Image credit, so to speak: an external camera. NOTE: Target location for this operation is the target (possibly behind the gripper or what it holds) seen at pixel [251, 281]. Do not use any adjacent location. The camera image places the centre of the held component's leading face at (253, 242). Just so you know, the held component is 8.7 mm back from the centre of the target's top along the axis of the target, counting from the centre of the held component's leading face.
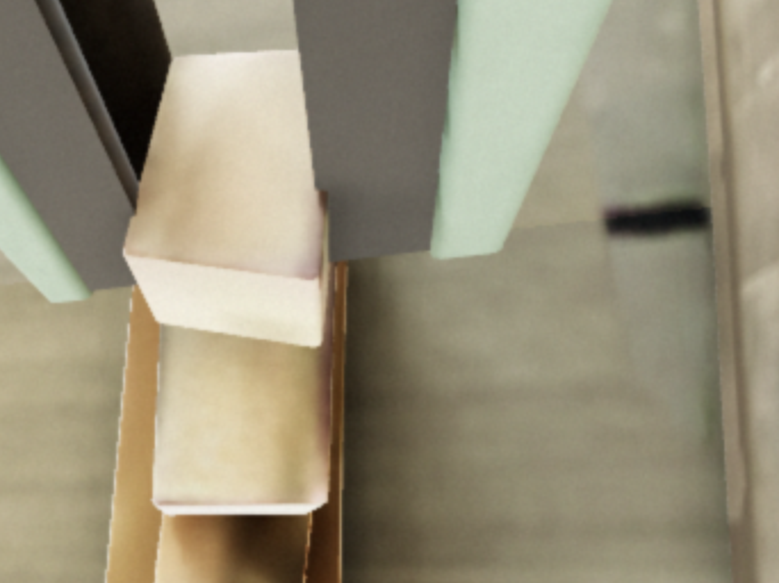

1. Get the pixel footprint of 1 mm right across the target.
10.3

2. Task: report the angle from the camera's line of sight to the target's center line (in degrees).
23 deg

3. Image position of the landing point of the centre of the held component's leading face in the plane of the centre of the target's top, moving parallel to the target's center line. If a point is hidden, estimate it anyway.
(251, 280)

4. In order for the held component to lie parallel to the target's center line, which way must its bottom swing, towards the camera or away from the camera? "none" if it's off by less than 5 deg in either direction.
away

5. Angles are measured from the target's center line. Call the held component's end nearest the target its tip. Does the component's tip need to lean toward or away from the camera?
It needs to lean away from the camera.

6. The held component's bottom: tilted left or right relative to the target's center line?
right

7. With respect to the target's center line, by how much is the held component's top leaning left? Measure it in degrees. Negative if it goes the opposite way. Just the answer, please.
10
